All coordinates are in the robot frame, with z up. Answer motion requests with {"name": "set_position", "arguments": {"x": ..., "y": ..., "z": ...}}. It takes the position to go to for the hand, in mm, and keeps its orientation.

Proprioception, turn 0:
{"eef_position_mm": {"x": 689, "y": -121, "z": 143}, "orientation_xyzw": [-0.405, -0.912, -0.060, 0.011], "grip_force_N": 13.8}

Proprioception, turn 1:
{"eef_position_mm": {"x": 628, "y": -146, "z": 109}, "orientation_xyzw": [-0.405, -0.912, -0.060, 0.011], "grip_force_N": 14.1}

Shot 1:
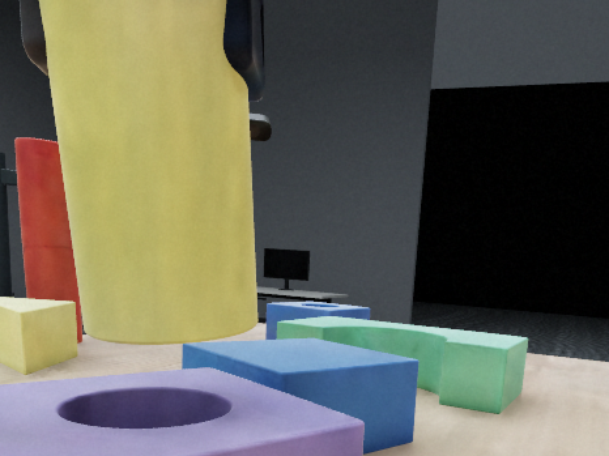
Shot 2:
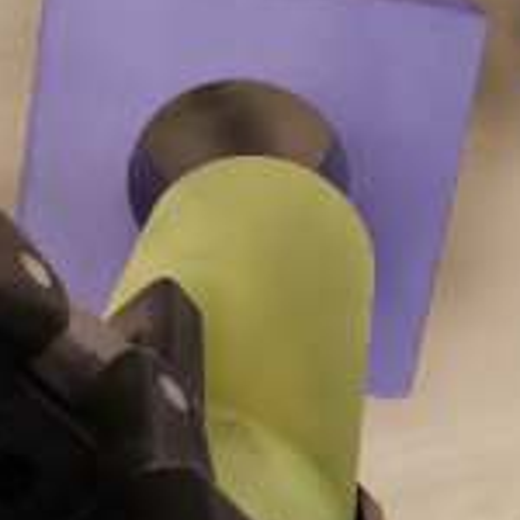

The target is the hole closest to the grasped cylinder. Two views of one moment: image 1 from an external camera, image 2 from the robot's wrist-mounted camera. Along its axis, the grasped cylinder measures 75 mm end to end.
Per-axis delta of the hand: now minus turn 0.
{"x": -61, "y": -25, "z": -34}
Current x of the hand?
628
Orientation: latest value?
[-0.405, -0.912, -0.060, 0.011]
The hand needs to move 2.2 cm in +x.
{"name": "set_position", "arguments": {"x": 650, "y": -146, "z": 109}}
